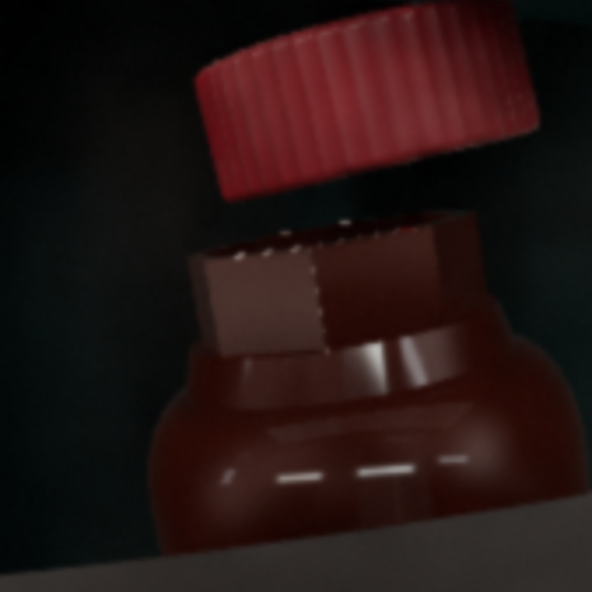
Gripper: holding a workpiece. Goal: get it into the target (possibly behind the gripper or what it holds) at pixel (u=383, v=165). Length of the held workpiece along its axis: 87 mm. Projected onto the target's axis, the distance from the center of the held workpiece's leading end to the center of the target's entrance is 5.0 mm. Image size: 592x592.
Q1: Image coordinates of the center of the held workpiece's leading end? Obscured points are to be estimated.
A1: x=328, y=232
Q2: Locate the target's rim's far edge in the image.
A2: x=378, y=164
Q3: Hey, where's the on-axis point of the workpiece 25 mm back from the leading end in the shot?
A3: x=367, y=473
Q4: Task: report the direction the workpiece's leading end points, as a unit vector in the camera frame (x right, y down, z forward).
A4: [-0.15, -0.97, -0.18]
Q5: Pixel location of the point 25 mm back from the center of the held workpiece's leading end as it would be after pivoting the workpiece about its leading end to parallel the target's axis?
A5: x=387, y=468
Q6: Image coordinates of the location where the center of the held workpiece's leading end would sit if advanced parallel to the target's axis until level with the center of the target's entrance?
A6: x=316, y=182
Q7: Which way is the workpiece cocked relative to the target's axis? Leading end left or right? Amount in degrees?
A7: right, 5°
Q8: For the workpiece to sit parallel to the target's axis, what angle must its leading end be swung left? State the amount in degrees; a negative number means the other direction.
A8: 5
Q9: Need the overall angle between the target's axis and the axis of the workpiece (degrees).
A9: 5°
